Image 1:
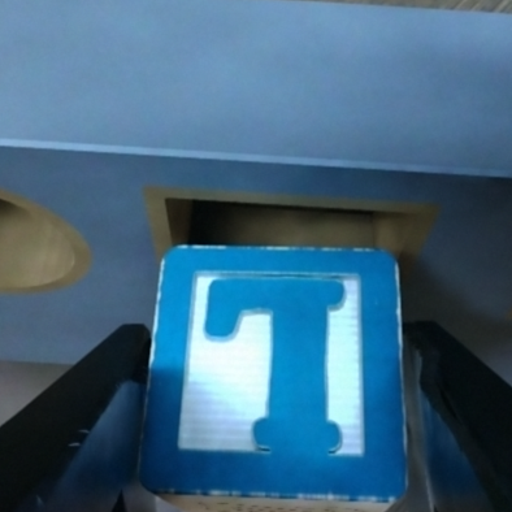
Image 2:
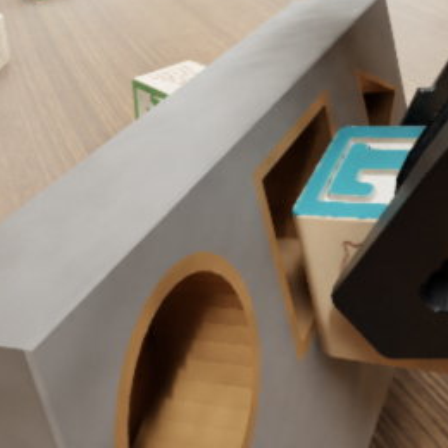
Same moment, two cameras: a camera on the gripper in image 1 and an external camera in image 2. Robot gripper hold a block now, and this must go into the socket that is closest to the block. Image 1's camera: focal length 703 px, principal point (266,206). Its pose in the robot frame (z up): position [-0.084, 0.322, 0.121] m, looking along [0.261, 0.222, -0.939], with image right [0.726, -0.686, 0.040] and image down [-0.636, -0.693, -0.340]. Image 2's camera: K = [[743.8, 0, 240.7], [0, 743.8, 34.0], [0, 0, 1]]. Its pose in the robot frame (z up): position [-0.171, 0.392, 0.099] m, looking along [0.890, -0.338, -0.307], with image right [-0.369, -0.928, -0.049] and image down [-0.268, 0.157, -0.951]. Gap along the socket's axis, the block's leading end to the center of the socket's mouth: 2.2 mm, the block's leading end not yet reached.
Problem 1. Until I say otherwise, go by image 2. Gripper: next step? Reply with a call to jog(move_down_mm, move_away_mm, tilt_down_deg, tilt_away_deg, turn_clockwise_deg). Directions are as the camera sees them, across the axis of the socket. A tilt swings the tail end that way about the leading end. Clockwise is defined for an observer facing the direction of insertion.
jog(-3.5, -2.2, -2, -2, 5)
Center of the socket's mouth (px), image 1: (283,261)
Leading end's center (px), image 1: (282,287)
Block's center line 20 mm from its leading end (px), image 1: (277,426)
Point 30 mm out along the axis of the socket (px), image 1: (274,480)
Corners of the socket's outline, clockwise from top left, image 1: (164,197), (417,213), (375,310), (180,298)
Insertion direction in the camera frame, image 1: [0.05, -0.85, 0.52]
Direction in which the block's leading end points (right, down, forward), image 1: [0.04, -0.88, 0.47]
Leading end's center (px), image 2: (329,234)
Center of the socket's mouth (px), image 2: (314,214)
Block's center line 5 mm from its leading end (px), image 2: (355,236)
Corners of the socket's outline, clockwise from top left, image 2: (324,104), (355,241), (302,341), (261,180)
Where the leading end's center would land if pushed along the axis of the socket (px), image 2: (318,233)
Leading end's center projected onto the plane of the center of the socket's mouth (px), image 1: (282,274)
